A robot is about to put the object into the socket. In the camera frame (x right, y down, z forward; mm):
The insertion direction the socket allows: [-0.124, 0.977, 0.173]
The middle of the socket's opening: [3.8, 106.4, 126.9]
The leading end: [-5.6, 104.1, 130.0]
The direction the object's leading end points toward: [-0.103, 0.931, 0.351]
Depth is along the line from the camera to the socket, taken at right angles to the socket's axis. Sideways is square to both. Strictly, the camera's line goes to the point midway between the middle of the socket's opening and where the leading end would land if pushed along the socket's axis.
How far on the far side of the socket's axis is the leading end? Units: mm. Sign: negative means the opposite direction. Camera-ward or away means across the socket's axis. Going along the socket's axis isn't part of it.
+2.1
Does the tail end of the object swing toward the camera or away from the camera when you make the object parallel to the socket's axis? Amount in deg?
11° away
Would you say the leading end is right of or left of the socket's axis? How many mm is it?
9.9 mm left
